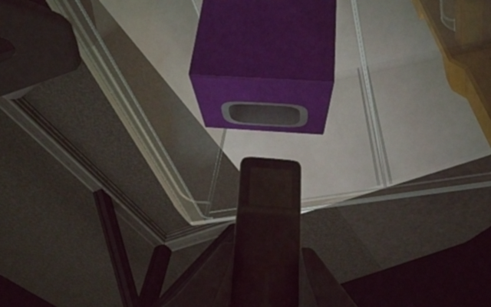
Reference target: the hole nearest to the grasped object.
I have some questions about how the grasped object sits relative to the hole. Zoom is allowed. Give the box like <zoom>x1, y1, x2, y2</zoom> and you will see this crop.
<zoom>150, 37, 420, 307</zoom>
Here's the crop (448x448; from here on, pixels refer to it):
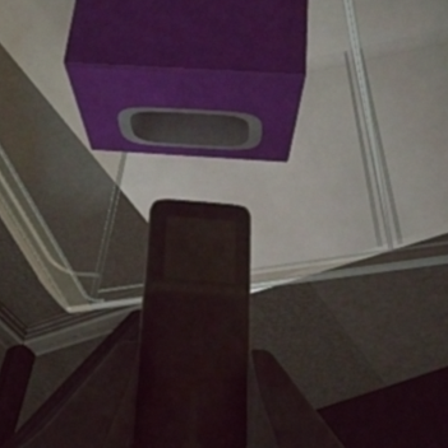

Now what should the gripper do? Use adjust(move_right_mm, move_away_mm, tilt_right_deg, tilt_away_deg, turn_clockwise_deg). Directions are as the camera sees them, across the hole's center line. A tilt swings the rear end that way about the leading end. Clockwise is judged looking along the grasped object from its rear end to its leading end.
adjust(-3.1, -15.2, -2, 4, -7)

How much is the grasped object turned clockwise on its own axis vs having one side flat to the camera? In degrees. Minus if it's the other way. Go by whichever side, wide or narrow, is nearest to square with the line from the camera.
+6

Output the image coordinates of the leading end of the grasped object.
[199, 209]

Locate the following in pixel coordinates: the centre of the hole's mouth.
[189, 129]

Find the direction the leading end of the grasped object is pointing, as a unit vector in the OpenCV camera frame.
[0.07, -0.88, 0.47]

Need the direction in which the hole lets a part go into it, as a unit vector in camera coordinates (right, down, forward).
[0.11, -0.90, 0.41]

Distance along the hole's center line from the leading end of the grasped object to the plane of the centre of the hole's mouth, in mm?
7.9 mm

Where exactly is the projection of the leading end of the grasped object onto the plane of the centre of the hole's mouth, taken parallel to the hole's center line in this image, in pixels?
[203, 171]

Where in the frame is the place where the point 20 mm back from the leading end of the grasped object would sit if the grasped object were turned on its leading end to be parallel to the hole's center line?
[190, 316]
